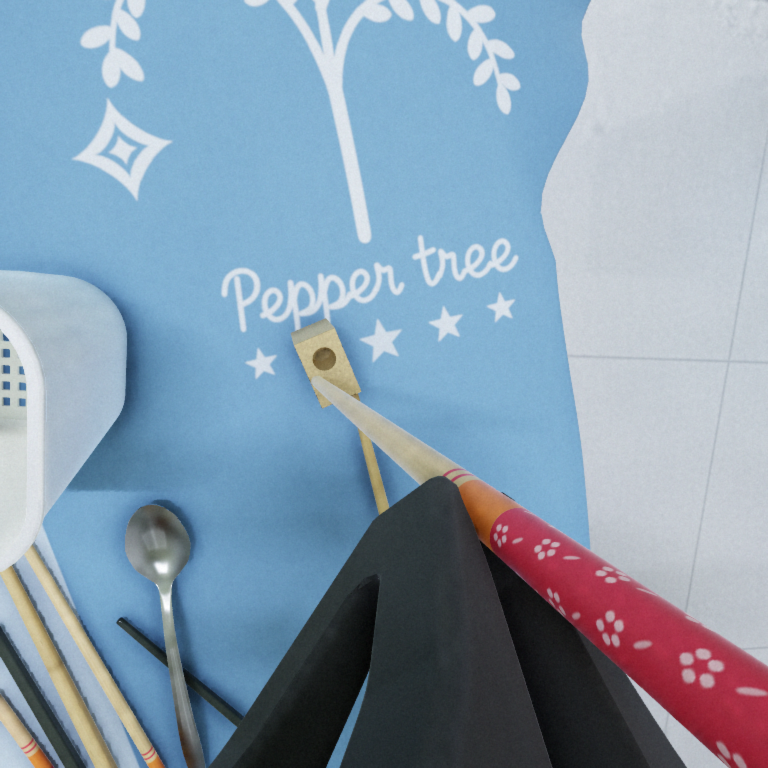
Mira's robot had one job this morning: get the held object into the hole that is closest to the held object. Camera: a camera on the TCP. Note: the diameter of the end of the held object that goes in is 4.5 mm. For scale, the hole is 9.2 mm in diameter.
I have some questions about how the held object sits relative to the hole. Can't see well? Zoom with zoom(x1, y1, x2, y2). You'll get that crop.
zoom(270, 340, 370, 440)
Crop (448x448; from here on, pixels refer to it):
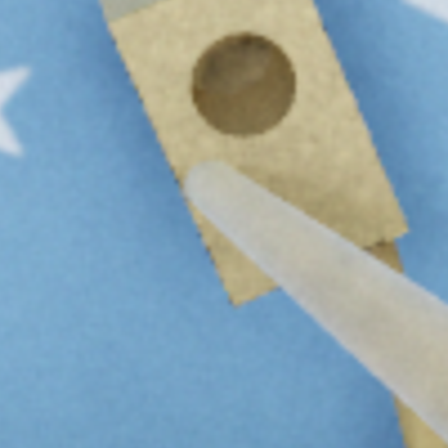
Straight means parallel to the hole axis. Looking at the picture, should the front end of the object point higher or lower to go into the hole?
higher
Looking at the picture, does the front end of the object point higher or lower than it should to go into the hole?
lower
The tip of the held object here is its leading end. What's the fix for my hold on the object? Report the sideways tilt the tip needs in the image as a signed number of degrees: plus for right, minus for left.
3°
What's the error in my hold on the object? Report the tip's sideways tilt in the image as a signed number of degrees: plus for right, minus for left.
-3°
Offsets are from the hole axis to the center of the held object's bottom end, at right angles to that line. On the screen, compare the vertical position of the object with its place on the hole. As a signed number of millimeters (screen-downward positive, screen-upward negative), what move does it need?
-6 mm
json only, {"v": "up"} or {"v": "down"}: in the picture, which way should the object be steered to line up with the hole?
{"v": "up"}
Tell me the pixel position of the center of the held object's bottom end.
(209, 184)
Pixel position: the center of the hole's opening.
(243, 85)
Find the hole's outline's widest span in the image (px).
106
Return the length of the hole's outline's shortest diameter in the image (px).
104
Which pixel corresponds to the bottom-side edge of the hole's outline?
(244, 137)
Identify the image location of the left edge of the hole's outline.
(190, 86)
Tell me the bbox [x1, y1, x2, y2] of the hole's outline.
[190, 32, 296, 137]
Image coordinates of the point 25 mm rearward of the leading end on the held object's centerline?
(254, 218)
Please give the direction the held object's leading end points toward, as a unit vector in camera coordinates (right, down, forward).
[-0.24, -0.11, 0.97]
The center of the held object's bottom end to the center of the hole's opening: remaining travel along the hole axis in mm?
Can't tell exactly from nearly end-on: probably 0 to 17 mm. A side view would help.
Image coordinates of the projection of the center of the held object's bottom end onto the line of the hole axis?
(256, 110)
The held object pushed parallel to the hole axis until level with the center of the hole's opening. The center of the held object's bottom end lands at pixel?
(198, 155)
